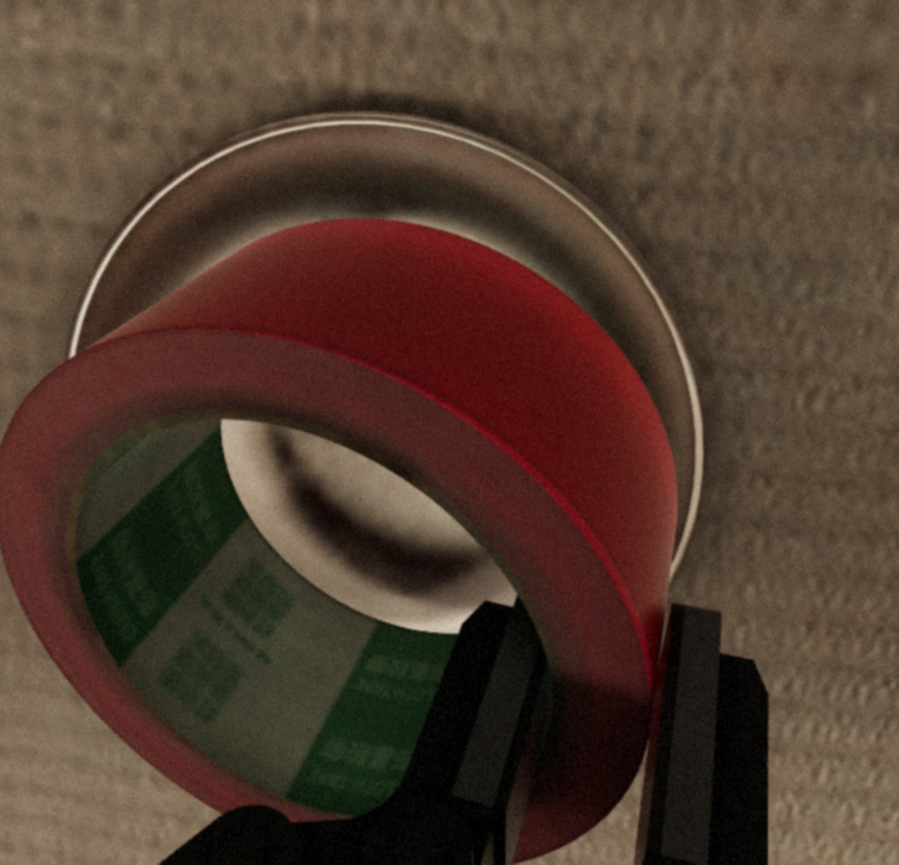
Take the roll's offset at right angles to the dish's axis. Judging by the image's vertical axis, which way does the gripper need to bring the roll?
Down
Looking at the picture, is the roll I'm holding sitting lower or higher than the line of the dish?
higher
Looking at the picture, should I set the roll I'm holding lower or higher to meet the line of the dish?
lower
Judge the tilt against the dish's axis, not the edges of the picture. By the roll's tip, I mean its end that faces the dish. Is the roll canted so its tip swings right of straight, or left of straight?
Right
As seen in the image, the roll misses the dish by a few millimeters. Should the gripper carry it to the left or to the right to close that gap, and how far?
To the left, 10.8 mm
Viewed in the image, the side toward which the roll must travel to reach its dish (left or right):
Left
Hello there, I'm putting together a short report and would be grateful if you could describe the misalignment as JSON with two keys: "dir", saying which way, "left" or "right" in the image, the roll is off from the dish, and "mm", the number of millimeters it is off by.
{"dir": "right", "mm": 10.8}
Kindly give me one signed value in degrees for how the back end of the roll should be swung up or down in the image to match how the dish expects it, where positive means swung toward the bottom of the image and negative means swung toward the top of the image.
-13°
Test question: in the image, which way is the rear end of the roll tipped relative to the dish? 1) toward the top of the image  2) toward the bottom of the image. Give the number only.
2
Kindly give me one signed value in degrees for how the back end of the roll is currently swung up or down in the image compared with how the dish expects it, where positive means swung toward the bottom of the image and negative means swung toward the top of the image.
+13°
